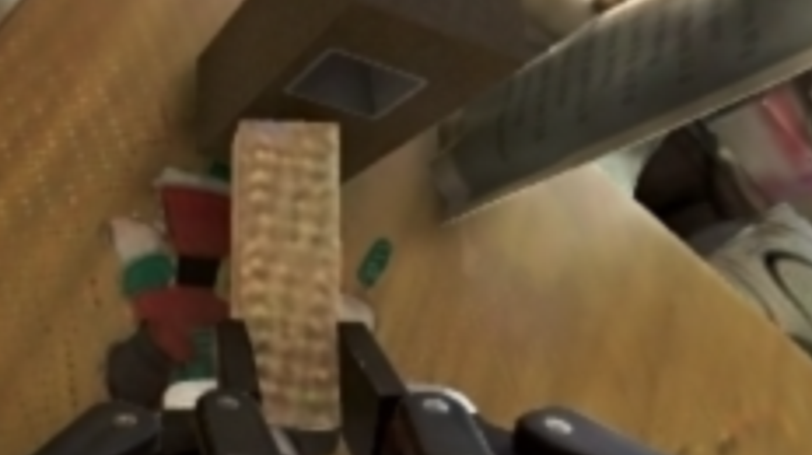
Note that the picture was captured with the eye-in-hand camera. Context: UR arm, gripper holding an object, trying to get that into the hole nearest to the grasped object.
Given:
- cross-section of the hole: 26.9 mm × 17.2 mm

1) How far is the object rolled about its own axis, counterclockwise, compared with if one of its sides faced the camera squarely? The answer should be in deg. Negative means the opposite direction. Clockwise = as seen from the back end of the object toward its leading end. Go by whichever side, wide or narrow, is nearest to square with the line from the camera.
-11

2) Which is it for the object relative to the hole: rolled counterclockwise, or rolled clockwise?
counterclockwise

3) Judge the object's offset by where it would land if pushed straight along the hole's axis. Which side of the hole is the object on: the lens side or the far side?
the far side

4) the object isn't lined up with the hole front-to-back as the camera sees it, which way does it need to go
forward, toward the camera

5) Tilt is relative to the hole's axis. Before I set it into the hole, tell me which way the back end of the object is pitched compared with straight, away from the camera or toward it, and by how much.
Away from the camera by 6°

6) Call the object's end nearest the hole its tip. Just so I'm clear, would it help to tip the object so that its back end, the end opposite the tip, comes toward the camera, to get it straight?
Yes

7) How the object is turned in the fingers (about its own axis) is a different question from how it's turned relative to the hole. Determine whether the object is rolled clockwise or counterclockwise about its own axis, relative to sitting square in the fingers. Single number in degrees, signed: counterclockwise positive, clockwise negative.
-1

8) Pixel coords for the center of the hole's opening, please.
(354, 86)

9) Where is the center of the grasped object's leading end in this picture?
(283, 133)

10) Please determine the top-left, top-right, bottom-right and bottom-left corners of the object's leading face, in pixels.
(239, 119), (338, 121), (323, 147), (231, 144)

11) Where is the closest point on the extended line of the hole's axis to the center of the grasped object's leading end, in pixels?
(356, 111)

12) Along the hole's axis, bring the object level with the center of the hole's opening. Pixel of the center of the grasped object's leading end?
(282, 109)
